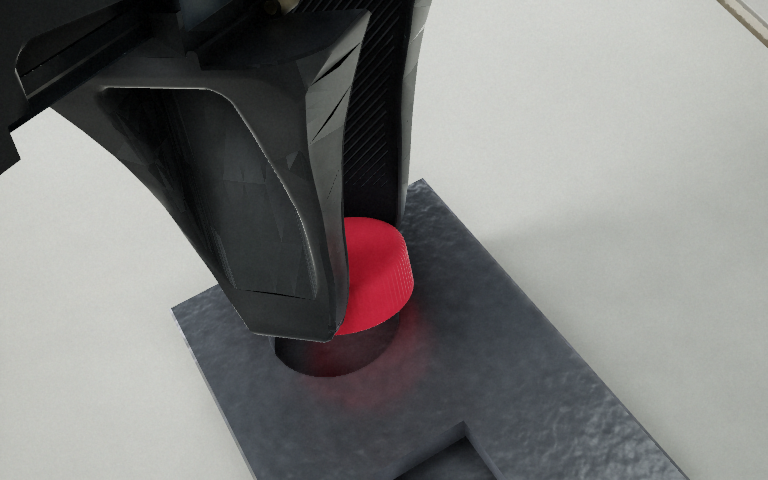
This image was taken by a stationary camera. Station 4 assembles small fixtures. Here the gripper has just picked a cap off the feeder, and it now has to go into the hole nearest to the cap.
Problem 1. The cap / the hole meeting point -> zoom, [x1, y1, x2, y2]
[240, 160, 520, 440]
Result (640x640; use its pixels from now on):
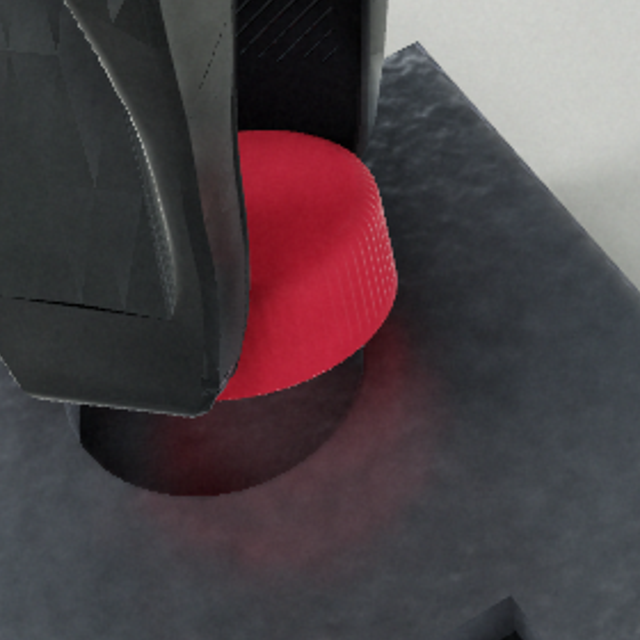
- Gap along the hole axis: 6 mm
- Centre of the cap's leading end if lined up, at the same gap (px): [201, 327]
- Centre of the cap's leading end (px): [247, 302]

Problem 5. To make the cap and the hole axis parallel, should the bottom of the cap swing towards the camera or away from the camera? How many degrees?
Away, 17°
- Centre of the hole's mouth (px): [212, 363]

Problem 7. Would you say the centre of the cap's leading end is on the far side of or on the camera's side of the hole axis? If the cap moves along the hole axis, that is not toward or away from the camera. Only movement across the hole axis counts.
Far side

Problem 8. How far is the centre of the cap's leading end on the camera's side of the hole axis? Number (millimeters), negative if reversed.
-1

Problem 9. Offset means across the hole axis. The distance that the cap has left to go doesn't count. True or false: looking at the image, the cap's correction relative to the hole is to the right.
False

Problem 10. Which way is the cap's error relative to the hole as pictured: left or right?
Right
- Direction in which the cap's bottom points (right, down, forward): [0.18, 0.82, 0.54]
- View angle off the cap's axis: 55°
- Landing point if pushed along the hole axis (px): [257, 338]
